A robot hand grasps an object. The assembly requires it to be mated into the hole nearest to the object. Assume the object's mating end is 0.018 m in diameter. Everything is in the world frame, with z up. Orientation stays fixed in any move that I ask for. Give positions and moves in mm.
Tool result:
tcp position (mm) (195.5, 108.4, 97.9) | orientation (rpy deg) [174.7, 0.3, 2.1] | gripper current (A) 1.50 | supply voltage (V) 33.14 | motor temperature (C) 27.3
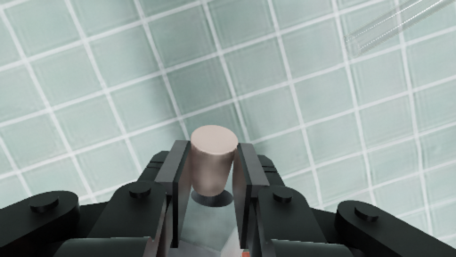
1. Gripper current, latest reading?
1.50 A
